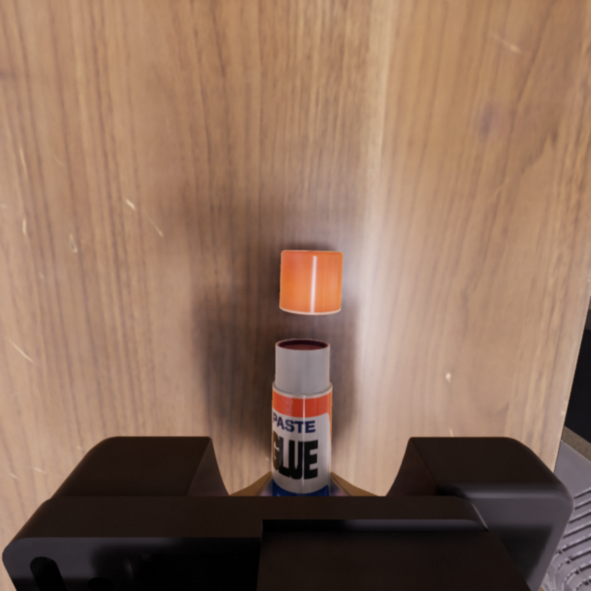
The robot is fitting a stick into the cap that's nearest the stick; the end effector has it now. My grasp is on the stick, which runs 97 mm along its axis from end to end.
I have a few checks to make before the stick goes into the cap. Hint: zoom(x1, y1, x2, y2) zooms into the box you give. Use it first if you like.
zoom(170, 250, 460, 540)
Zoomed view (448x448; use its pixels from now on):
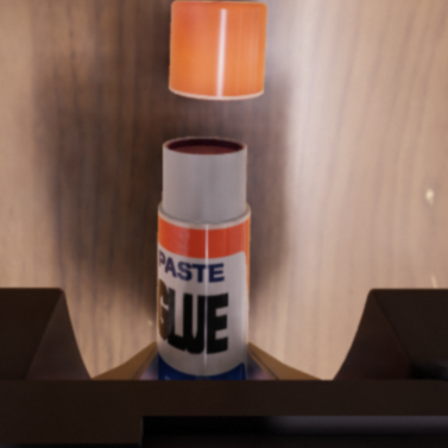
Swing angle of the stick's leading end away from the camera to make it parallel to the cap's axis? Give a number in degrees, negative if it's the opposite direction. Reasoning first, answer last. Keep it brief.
Leading end at (204, 144)
50 mm back along its center line: (202, 312)
If it were straight, that would be at (199, 300)
The difference has a component of 12.8 px toward the camera
At about 2.27 px/mm, that's 12.8 / 2.27 = 5.6 mm
Its back end leans asin(5.6 / 50) = 6° that way, so its leading end points away from the camera
Answer: -6
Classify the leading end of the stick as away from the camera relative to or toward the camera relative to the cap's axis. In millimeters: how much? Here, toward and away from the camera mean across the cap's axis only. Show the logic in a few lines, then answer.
Leading end at (204, 144), cap at (216, 89)
Gap along the axis ≈ 15.6 mm
Pushed straight in, it lands at (206, 91)
Its miss has a component of 2.9 px toward the camera
Scale that way ≈ 0.74 px/mm
Offset = 2.9 / 0.74 = 3.9 mm
Answer: toward, 3.9 mm
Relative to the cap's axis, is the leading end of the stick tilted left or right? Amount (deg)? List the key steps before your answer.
Leading end at (204, 144)
50 mm back along its center line: (202, 312)
If it were straight, that would be at (199, 300)
The difference has a component of 4.0 px right
At about 3.33 px/mm, that's 4.0 / 3.33 = 1.2 mm
Its back end leans asin(1.2 / 50) = 1° that way, so its leading end points left
Answer: left, 1 degree
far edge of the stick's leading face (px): (205, 136)
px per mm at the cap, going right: 3.4
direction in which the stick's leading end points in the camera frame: [0.01, -1.00, -0.06]
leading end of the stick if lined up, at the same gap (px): (214, 140)
